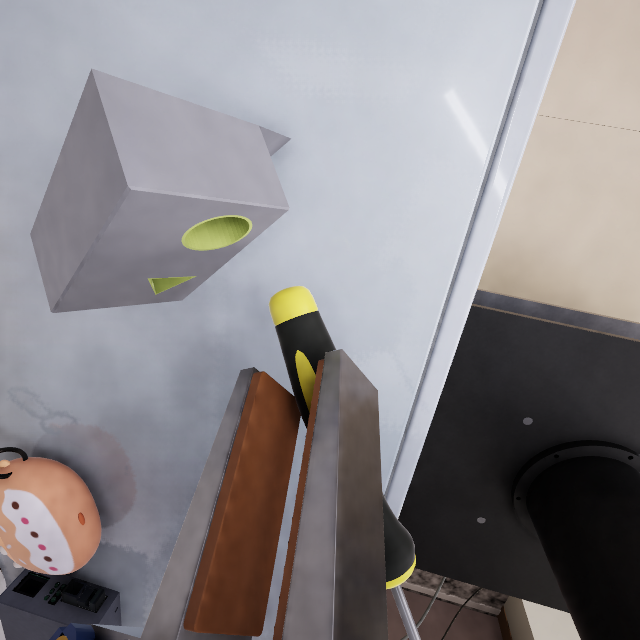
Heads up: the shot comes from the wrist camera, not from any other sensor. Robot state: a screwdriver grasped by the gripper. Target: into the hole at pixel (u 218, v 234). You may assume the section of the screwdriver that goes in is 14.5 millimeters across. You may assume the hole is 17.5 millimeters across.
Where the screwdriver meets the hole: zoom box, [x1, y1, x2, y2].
[100, 120, 380, 400]
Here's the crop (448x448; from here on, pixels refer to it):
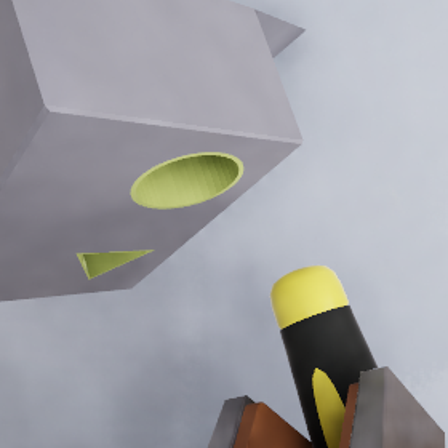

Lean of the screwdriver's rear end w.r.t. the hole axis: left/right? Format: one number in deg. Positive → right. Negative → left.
+1

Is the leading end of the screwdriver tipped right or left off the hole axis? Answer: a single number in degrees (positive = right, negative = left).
-1

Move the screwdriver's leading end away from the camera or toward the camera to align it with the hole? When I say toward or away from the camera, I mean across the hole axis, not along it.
toward

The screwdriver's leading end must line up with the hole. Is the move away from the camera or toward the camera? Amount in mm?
toward, 9.7 mm

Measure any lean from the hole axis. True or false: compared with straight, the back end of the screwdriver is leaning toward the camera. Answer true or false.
false

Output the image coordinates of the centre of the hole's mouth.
(188, 182)

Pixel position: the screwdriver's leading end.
(297, 271)

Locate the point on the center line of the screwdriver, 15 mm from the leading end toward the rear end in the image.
(325, 347)

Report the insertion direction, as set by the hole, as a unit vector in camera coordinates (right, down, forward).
[-0.34, -0.93, 0.13]

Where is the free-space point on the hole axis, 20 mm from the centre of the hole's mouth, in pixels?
(226, 292)

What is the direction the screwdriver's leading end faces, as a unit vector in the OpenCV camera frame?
[-0.35, -0.93, 0.07]

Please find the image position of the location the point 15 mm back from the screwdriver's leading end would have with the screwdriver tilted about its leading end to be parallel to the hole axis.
(325, 347)

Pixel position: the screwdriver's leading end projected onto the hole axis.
(222, 281)

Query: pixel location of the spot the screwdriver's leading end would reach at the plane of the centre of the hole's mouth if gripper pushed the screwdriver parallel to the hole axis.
(265, 182)
